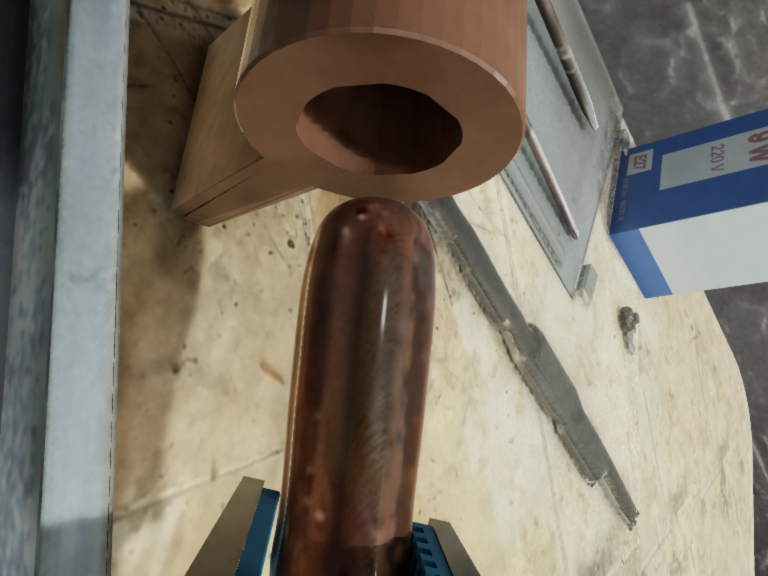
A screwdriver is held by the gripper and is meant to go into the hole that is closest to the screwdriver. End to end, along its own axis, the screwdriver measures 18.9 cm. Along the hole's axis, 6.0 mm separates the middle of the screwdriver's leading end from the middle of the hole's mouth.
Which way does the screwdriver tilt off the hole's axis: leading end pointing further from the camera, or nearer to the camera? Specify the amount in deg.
1 degree nearer
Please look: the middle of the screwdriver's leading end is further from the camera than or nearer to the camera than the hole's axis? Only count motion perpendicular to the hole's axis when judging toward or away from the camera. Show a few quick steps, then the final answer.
Leading end at (376, 206), hole at (378, 135)
Gap along the axis ≈ 6.0 mm
Pushed straight in, it lands at (379, 179)
Its miss has a component of 43.7 px further from the camera
Scale that way ≈ 2.83 px/mm
Offset = 43.7 / 2.83 = 15.4 mm
Answer: further
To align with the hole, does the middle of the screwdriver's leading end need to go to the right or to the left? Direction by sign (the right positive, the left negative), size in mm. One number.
-1.1
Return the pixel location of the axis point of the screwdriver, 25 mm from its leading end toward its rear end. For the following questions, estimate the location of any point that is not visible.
(364, 329)
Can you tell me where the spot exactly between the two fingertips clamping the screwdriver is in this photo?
(336, 550)
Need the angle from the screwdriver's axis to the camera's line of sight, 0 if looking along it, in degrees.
64
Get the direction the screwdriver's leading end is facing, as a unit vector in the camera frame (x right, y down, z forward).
[0.09, -0.94, 0.32]
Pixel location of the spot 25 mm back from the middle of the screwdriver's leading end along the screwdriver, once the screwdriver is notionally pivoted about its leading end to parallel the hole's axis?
(364, 328)
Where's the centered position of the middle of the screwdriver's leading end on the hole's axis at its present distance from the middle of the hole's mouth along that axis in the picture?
(375, 165)
